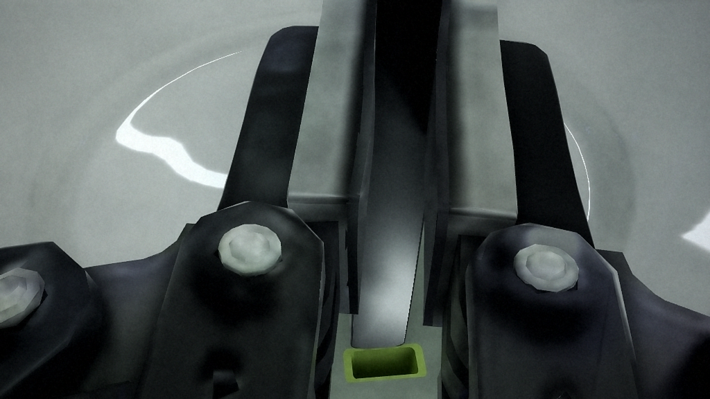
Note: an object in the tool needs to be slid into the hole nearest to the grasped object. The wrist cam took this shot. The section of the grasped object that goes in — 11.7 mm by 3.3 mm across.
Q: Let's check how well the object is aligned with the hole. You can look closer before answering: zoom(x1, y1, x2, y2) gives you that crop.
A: zoom(210, 109, 500, 399)
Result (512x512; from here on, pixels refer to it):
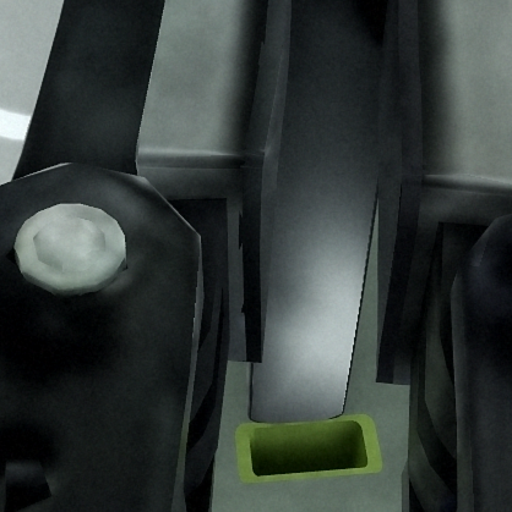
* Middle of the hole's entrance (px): (307, 447)
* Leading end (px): (294, 411)
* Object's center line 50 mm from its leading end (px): (327, 59)
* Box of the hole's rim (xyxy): [248, 419, 369, 476]
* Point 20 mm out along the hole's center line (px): (314, 363)
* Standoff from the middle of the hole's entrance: 24 mm
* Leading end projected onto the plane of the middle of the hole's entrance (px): (288, 510)

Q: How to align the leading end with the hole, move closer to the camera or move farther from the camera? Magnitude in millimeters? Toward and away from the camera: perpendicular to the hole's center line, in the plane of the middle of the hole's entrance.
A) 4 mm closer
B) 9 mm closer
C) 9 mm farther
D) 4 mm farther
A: C

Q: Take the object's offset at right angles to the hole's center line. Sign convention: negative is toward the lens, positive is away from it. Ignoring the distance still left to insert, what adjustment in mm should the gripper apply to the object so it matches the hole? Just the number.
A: 9

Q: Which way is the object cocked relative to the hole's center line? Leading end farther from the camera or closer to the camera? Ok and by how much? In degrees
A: Closer, 4.1 degrees

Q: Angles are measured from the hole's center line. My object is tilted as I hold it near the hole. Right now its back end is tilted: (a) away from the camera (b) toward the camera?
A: a

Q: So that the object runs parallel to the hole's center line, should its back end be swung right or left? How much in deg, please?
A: Left, 0.9 degrees

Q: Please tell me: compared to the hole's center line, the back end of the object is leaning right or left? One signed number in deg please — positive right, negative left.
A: 0.9

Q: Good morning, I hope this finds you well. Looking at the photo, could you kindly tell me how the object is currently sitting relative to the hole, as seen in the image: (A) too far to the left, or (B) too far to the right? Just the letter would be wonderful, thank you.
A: A

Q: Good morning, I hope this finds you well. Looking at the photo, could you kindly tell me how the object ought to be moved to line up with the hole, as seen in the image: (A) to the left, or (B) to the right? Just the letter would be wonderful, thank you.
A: B
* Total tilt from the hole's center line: 4.2 degrees
